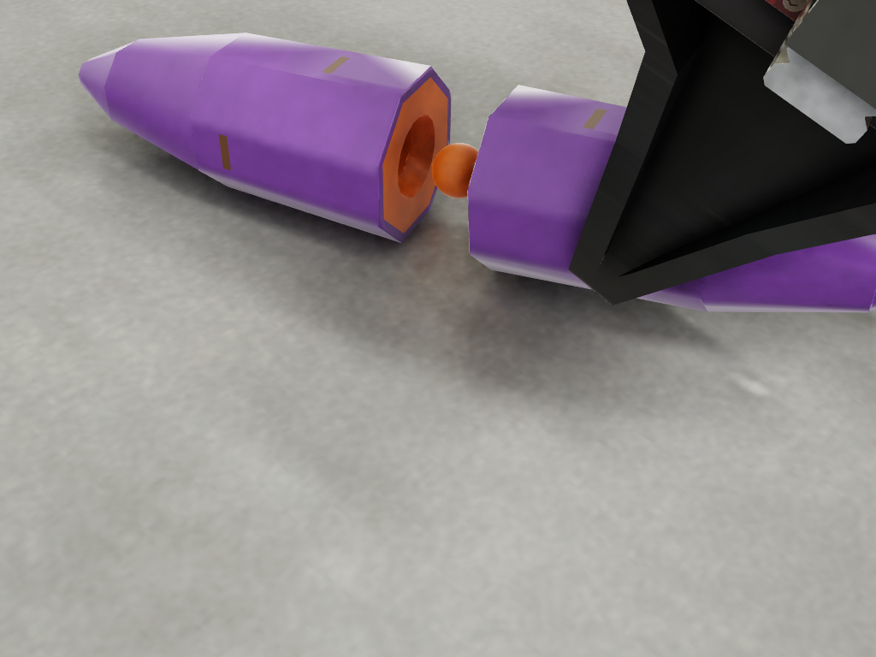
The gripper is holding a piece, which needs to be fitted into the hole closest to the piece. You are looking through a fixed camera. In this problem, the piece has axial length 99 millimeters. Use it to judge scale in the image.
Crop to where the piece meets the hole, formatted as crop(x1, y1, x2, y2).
crop(340, 40, 590, 290)
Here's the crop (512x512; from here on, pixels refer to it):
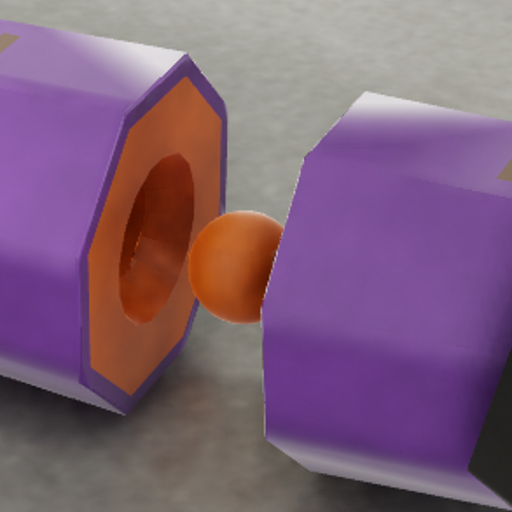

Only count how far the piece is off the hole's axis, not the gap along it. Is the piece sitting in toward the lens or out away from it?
in

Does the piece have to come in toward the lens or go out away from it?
out

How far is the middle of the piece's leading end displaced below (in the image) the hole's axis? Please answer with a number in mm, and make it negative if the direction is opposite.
0.9

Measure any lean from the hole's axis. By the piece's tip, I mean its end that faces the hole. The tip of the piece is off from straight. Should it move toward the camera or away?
toward

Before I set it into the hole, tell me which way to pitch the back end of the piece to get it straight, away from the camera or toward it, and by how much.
Away from the camera by 3°

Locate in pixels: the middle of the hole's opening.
(157, 238)

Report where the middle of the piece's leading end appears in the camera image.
(193, 257)

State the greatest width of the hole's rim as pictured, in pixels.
167

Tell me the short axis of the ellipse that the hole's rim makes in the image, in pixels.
61

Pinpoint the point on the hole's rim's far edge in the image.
(185, 246)

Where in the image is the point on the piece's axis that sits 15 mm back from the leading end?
(334, 285)

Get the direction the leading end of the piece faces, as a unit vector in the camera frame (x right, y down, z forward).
[-0.90, -0.24, 0.36]

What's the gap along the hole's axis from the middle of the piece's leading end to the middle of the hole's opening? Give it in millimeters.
4.9 mm

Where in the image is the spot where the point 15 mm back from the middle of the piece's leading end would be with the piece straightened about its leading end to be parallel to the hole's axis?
(334, 295)

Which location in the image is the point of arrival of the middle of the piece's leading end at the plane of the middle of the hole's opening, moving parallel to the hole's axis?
(149, 245)
